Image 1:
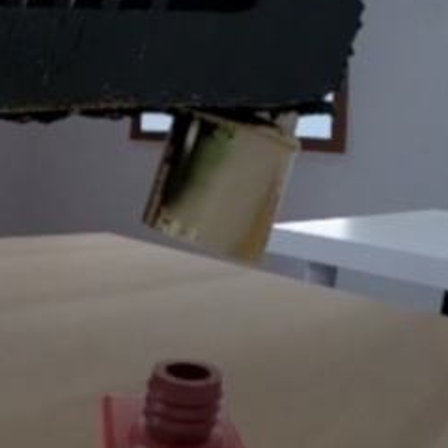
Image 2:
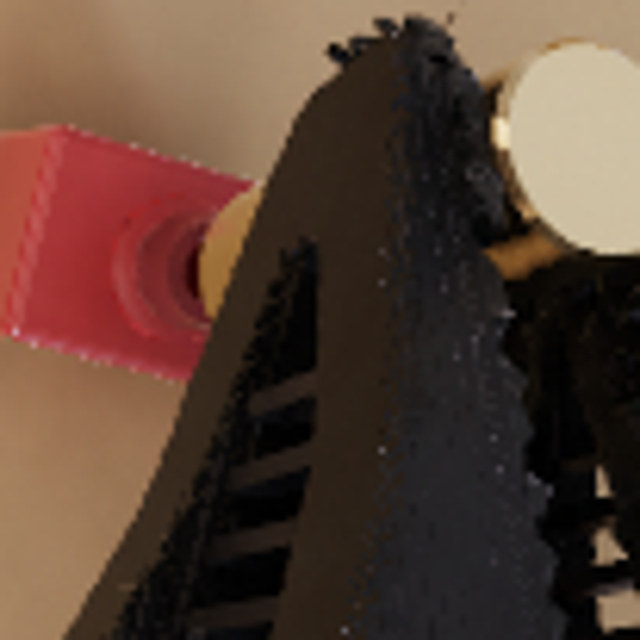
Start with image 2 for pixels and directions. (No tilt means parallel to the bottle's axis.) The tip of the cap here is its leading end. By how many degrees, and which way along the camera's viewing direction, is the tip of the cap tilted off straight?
3° toward the camera

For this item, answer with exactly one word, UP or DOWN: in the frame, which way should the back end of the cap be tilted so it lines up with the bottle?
DOWN
